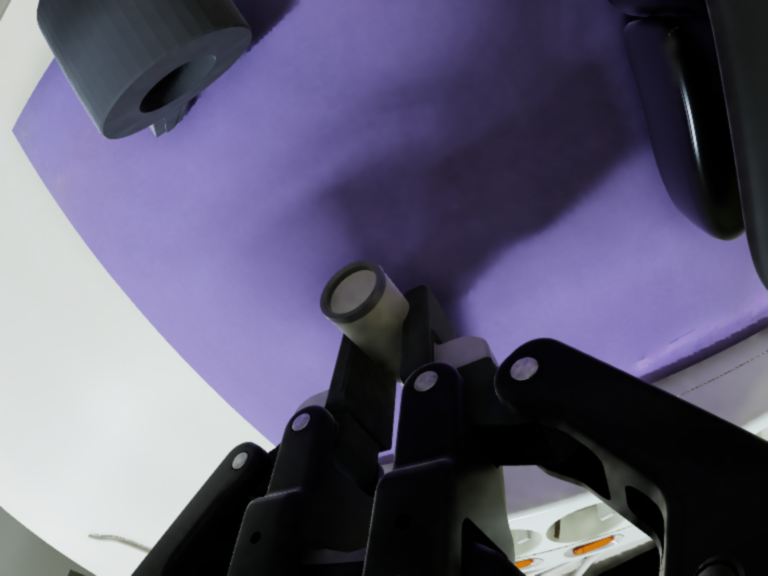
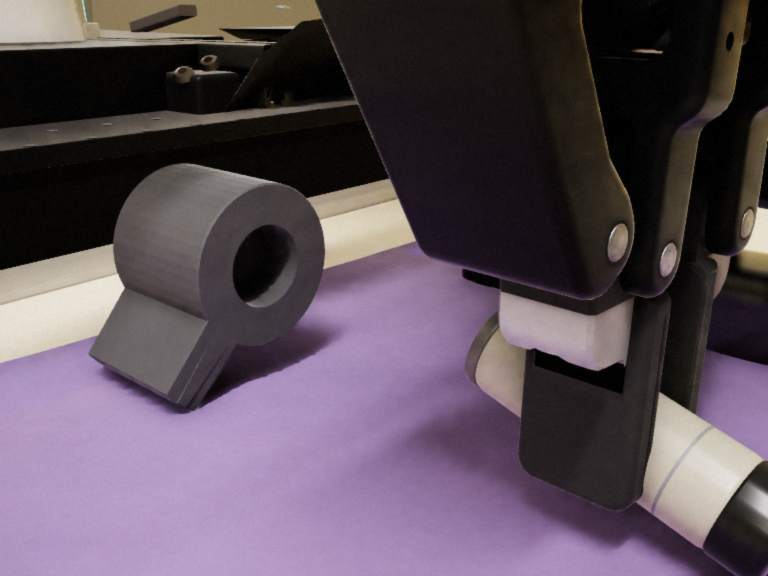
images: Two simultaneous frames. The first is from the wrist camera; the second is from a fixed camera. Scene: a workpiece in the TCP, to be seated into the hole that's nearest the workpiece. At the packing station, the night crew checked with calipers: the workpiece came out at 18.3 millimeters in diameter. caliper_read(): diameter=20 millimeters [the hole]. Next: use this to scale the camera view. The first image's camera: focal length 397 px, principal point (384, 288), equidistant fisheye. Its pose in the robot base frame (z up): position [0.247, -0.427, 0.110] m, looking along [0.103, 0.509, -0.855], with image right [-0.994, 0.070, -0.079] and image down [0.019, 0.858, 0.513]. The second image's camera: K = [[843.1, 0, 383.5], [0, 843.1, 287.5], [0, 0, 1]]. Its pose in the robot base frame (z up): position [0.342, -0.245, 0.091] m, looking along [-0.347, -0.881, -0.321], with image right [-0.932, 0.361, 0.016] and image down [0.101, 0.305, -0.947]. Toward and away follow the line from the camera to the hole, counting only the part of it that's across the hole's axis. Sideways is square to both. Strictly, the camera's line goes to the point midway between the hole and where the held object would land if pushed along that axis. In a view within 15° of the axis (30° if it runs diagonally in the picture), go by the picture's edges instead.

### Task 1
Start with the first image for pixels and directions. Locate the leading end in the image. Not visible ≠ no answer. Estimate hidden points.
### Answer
(349, 287)
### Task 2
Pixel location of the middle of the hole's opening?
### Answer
(177, 84)
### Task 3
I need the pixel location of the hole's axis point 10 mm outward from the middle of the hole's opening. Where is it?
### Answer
(201, 118)
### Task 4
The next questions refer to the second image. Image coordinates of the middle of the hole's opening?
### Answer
(266, 266)
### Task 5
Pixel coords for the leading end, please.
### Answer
(494, 341)
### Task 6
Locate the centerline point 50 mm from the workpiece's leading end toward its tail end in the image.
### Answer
(728, 501)
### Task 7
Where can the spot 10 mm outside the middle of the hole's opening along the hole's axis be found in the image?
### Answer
(294, 275)
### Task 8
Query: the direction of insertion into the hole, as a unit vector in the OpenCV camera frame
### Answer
[-0.74, -0.23, 0.63]
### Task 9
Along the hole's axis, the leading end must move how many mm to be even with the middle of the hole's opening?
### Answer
62 mm
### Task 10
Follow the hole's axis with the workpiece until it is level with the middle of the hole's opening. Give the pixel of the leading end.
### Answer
(281, 273)
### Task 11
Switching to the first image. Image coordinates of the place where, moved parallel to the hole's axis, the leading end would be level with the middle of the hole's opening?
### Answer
(198, 70)
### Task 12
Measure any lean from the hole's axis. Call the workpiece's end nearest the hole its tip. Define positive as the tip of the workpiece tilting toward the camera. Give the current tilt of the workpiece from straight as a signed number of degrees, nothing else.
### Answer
15
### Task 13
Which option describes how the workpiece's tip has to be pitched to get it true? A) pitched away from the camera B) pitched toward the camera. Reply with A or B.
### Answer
A
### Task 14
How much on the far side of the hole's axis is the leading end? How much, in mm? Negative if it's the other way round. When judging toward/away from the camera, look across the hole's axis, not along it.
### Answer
0
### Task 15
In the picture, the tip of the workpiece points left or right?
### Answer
left
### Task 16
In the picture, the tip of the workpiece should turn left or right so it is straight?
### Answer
right
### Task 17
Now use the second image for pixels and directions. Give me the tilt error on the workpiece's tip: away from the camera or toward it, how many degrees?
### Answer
Toward the camera, 6°
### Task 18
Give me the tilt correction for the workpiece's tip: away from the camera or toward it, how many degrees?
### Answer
Away from the camera, 6°
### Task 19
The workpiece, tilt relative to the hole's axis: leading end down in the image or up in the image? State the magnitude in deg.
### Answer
Up, 15 degrees
